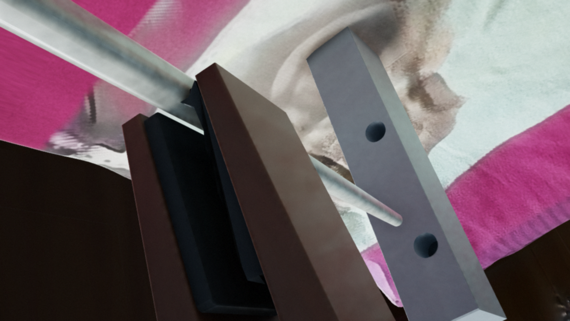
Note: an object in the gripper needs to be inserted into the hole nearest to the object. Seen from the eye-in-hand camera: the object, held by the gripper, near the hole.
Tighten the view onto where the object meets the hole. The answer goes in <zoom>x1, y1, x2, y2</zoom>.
<zoom>320, 130, 470, 280</zoom>
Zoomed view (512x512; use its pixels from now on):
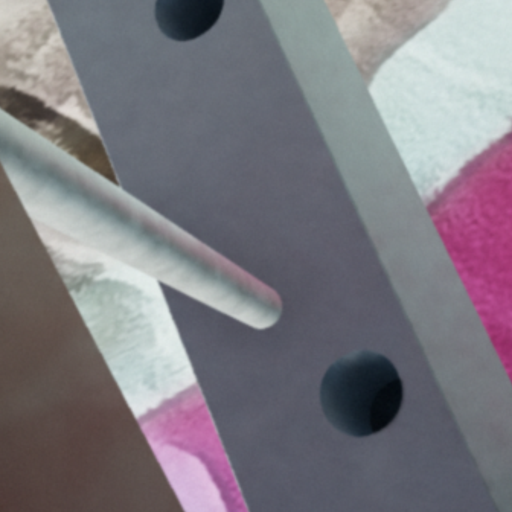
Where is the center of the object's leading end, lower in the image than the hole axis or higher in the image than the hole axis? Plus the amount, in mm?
higher, 3.7 mm
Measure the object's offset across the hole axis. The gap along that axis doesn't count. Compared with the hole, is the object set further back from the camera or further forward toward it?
Further forward
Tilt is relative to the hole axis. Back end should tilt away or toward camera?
away
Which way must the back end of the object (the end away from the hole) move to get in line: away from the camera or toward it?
Away from the camera
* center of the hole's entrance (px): (360, 393)
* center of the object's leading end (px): (263, 308)
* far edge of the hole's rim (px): (324, 374)
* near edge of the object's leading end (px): (282, 318)
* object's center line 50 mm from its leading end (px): (100, 214)
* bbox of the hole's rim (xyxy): [319, 349, 402, 436]
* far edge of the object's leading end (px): (245, 299)
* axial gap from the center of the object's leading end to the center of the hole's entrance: 31.8 mm
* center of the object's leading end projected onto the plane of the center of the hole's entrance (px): (379, 368)
